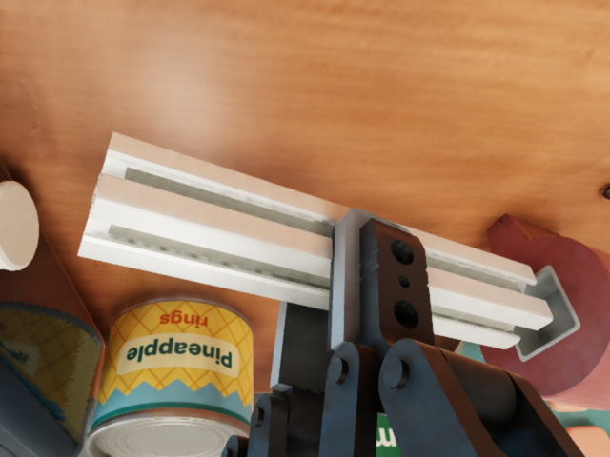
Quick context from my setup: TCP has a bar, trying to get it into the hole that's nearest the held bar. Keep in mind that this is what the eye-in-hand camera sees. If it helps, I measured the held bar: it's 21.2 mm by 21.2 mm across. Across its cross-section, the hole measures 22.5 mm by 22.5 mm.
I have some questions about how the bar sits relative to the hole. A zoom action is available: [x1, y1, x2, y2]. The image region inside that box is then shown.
[350, 150, 610, 410]
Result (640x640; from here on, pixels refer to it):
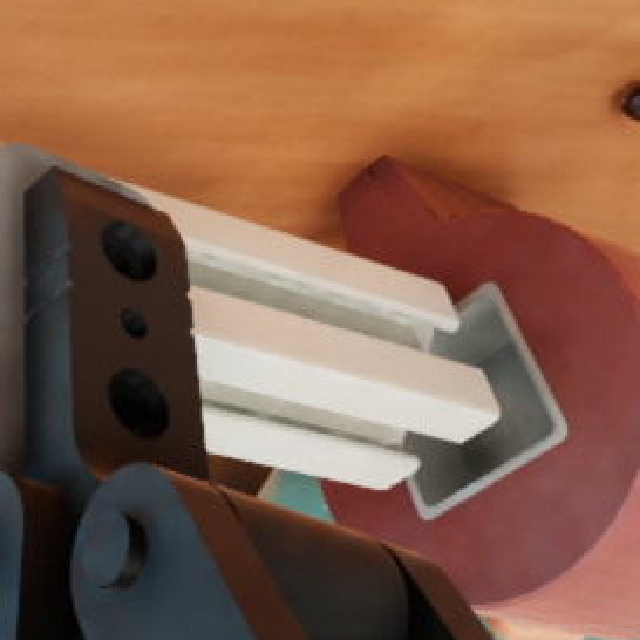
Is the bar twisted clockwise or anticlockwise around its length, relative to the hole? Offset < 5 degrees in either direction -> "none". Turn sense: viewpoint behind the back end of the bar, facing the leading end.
none
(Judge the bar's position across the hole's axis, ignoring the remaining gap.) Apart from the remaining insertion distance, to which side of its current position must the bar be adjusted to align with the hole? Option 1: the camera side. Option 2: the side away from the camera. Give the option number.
2
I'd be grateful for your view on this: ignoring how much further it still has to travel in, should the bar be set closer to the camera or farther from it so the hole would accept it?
farther
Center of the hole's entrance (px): (458, 400)
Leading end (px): (409, 386)
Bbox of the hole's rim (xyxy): [373, 291, 558, 510]
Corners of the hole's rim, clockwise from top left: (373, 375), (488, 291), (558, 430), (426, 510)
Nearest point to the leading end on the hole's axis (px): (397, 382)
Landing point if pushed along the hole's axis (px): (470, 404)
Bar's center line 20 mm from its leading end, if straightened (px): (298, 353)
